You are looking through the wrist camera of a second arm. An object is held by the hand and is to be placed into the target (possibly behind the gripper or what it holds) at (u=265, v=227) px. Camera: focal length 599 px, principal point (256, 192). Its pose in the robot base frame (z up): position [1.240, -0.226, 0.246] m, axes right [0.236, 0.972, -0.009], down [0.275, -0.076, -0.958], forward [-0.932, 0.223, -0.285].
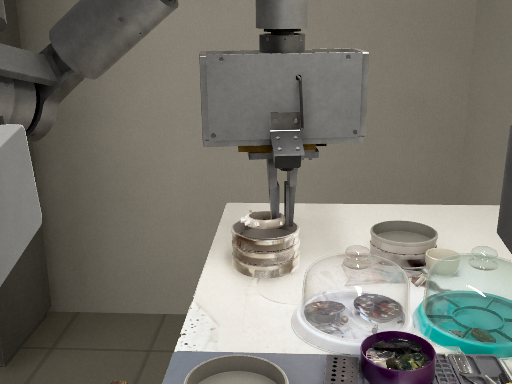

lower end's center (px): (265, 224)
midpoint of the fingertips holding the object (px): (281, 223)
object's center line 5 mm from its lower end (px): (265, 219)
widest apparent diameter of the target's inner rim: 64 px
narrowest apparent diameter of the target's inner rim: 22 px
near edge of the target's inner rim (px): (265, 238)
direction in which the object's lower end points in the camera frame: [0.01, 0.98, 0.22]
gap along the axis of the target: 2.9 mm
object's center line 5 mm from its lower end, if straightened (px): (265, 219)
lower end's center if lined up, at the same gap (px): (265, 224)
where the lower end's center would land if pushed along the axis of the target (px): (265, 226)
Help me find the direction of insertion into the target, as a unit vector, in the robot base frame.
[0.00, 0.00, -1.00]
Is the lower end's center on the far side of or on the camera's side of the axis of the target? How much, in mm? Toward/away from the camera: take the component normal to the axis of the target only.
Hard to tell from this view: somewhere between 5.0 mm to the camera's side and 8.0 mm to the far side. I'd look again from closer, or from another side.
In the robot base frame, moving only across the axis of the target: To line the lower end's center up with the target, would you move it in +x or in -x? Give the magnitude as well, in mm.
Can't tell exactly from this view: probably between 6.0 mm -x and 5.0 mm +x. A closer look or another angle would help.
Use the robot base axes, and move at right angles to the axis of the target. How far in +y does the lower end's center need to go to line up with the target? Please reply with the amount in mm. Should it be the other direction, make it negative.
0.0
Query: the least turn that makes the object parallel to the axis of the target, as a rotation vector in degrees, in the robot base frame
[1, 4, 0]
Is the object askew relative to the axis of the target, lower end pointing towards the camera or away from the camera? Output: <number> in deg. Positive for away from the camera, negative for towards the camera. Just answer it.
-4
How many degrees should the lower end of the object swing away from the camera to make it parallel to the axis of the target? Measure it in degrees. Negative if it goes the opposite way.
4
